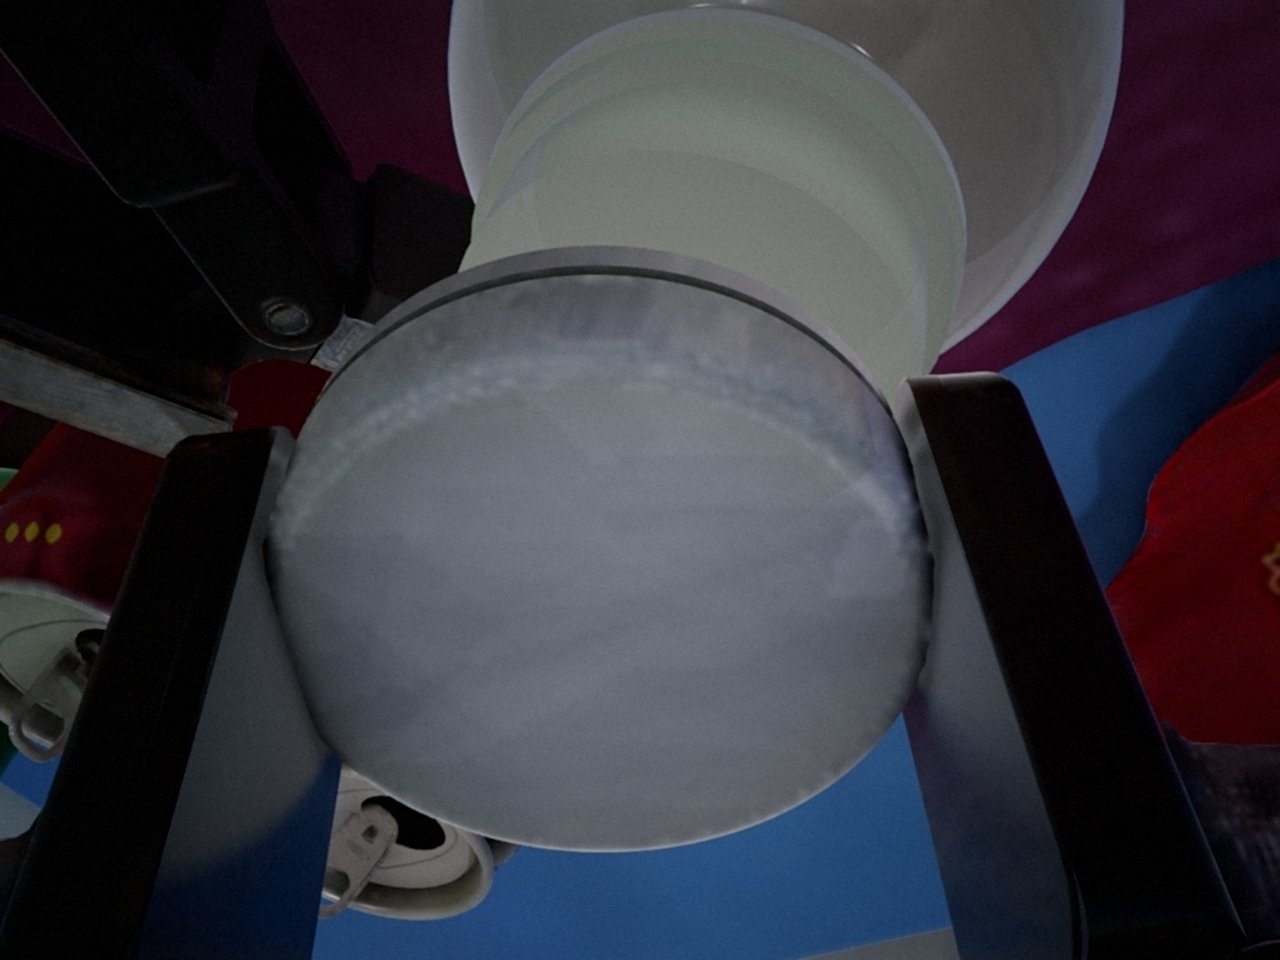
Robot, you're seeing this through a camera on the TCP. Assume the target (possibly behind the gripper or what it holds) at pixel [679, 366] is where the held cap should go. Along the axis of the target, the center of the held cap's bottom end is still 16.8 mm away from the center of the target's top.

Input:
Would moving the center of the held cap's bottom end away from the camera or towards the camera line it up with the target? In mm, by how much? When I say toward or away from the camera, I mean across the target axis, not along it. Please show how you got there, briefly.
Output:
Leading end at x=604, y=521, target at x=679, y=366
Gap along the axis ≈ 16.8 mm
Pushed straight on, it lands at x=655, y=364
Its miss has a component of 5.0 px away from the camera
Scale that way ≈ 10.57 px/mm
Offset = 5.0 / 10.57 = 0.5 mm
Answer: Towards, 0.5 mm

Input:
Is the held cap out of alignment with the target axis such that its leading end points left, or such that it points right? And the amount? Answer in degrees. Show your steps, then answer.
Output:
Leading end at x=604, y=521
10 mm back along its center line: x=599, y=626
If it were straight, that would be at x=565, y=637
The difference has a component of 29.2 px right
At about 17.0 px/mm, that's 29.2 / 17.0 = 1.7 mm
Its tail end leans asin(1.7 / 10) = 10° that way, so its leading end points left
Answer: Left, 10°

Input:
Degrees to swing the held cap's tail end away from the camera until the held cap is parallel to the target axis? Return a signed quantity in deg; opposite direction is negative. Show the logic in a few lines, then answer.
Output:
Leading end at x=604, y=521
10 mm back along its center line: x=599, y=626
If it were straight, that would be at x=565, y=637
The difference has a component of 17.1 px towards the camera
At about 10.73 px/mm, that's 17.1 / 10.73 = 1.6 mm
Its tail end leans asin(1.6 / 10) = 9° that way, so its leading end points away from the camera
Answer: 9

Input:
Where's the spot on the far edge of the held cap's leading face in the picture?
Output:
x=547, y=727

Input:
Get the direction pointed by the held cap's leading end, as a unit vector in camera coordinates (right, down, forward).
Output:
[0.00, -0.59, 0.81]

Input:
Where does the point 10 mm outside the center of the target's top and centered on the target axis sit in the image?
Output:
x=651, y=455

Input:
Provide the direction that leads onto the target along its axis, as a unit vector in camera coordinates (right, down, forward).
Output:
[0.21, -0.66, 0.72]

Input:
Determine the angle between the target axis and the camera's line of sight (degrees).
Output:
39°

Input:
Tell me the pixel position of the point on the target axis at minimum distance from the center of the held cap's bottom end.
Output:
x=630, y=524
